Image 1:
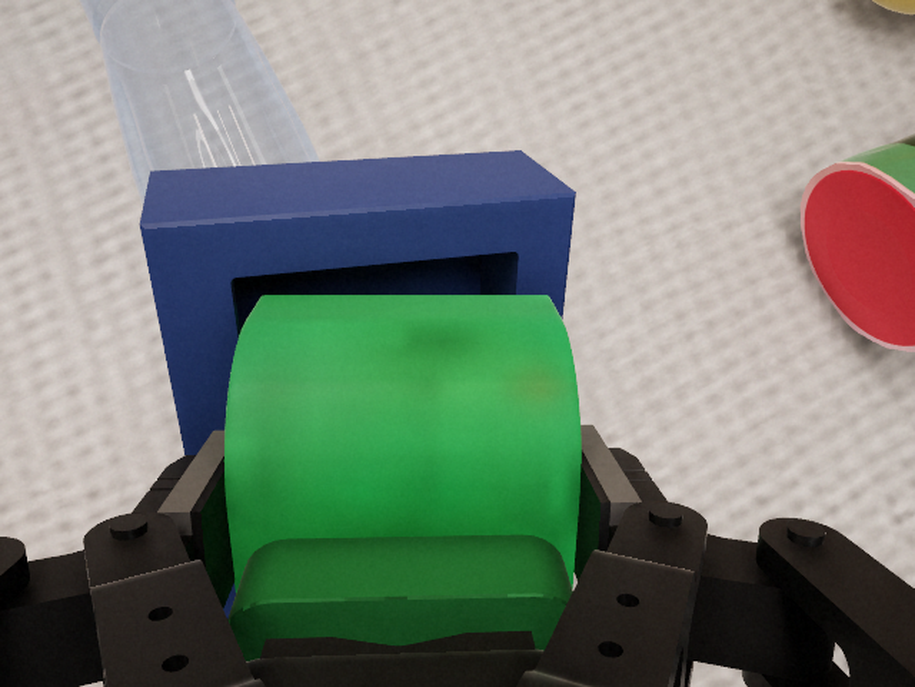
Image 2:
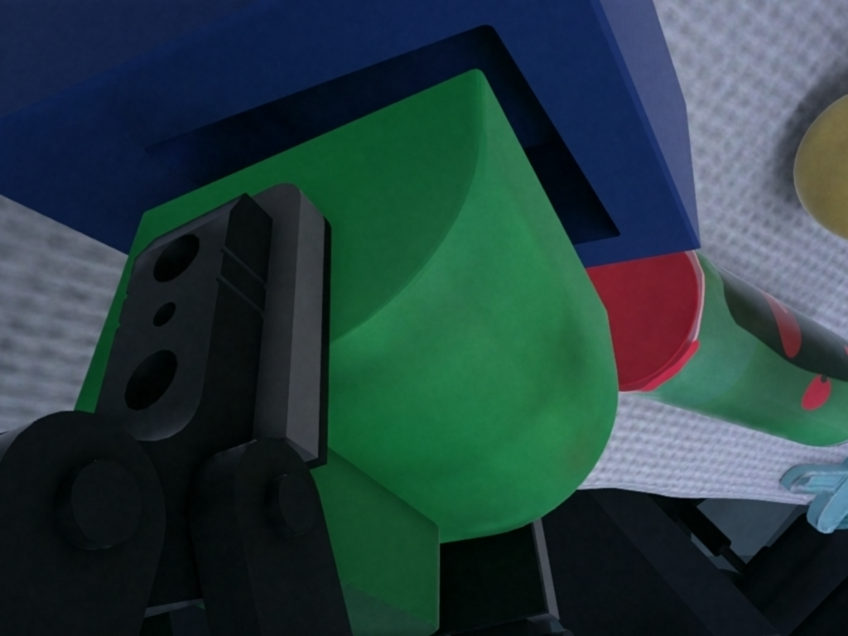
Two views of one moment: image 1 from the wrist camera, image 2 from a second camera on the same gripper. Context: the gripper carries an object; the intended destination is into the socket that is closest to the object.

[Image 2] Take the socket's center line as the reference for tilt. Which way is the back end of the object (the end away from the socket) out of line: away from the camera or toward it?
Toward it
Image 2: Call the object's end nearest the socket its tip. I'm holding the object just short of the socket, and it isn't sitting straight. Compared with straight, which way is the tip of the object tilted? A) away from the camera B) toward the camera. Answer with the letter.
A
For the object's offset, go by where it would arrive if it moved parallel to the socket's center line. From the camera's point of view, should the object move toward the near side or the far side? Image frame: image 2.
Toward the near side.
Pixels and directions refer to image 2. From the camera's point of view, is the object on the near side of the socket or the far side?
The far side.
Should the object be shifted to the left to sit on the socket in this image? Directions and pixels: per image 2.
No
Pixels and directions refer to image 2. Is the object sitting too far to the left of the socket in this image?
Yes
